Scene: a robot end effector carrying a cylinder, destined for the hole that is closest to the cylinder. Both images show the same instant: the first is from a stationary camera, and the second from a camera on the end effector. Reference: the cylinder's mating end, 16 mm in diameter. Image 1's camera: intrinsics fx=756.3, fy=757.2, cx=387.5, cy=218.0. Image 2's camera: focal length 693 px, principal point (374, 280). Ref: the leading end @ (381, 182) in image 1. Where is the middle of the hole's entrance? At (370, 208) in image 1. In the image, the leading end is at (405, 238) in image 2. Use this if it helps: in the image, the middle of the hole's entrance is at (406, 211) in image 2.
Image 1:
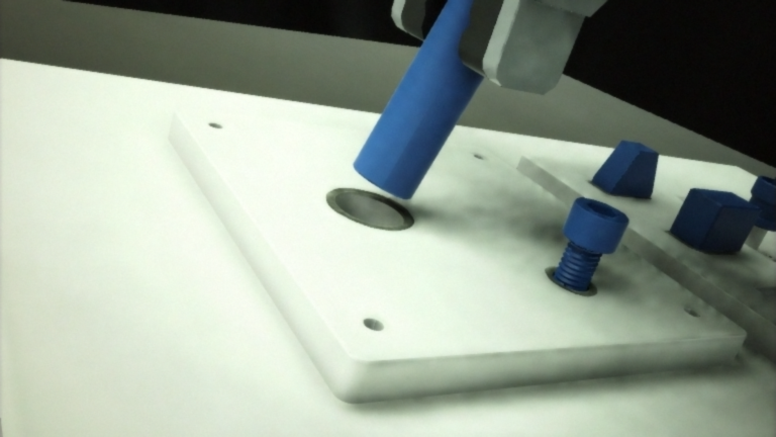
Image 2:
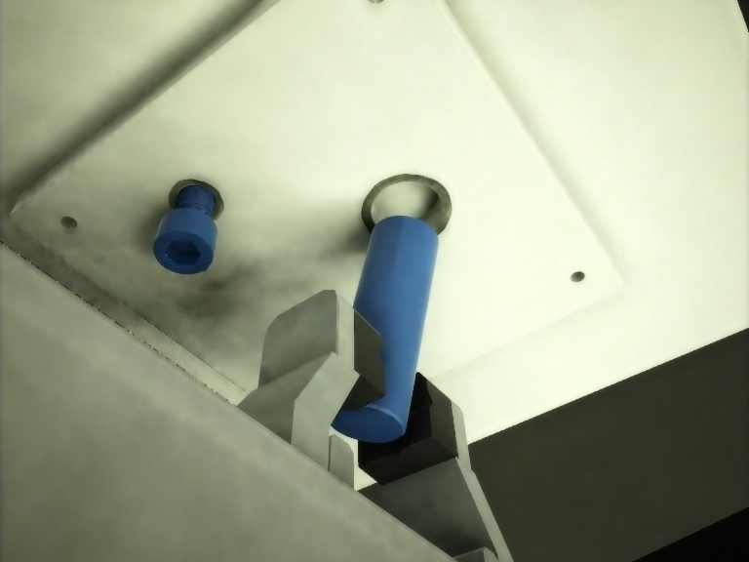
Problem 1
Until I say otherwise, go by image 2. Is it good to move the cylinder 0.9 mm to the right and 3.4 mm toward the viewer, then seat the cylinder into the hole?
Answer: No. Swing the cylinder's tail end 13° to the right and 8° toward the viewer, pivoting on its leading end. Then make that move, and push it straight in.
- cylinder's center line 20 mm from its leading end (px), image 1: (424, 108)
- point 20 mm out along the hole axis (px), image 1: (395, 129)
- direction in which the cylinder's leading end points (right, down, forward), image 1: [-0.50, 0.84, 0.20]
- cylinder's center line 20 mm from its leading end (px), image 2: (391, 305)
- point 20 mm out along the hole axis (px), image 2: (412, 267)
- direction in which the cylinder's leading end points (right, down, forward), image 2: [0.18, -0.77, 0.61]
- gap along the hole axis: 5.7 mm
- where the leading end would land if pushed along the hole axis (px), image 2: (404, 223)
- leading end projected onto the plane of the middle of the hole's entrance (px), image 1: (374, 204)
